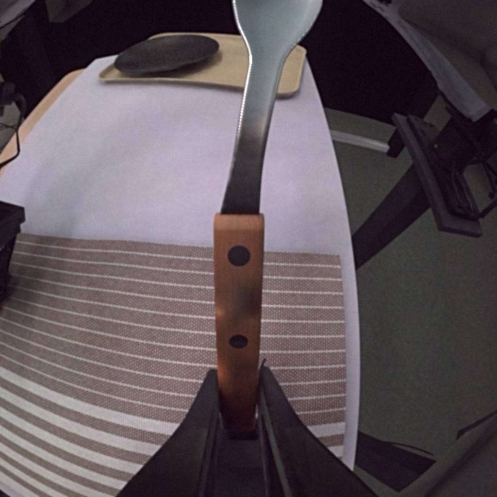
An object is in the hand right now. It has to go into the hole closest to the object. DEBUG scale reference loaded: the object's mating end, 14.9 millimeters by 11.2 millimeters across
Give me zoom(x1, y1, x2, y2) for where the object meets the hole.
zoom(140, 307, 330, 497)
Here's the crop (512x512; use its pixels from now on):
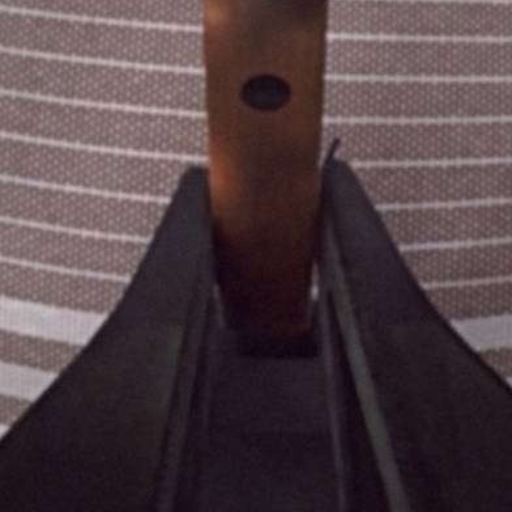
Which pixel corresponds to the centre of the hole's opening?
(276, 335)
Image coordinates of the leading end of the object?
(264, 312)
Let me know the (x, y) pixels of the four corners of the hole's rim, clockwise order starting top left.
(235, 311), (316, 313), (320, 359), (232, 357)
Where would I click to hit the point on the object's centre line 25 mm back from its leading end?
(266, 234)
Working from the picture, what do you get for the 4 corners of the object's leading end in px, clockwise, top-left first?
(226, 286), (304, 289), (305, 337), (222, 335)
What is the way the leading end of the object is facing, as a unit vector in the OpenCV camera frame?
[-0.04, 0.93, 0.36]
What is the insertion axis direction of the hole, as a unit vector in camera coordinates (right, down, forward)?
[-0.04, 0.99, 0.14]
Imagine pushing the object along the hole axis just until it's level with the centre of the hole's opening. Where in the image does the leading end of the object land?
(263, 362)
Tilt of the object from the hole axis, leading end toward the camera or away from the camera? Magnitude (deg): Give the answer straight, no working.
13° away
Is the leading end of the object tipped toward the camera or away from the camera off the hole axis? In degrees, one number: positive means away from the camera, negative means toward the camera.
13
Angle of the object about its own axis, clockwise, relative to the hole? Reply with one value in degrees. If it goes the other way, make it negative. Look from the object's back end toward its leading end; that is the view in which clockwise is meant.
0
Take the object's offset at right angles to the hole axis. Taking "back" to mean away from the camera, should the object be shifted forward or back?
back
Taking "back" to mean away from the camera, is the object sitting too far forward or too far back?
too far forward
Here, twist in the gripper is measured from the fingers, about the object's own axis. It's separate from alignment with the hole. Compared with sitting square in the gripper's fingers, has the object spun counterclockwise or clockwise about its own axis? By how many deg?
2° clockwise
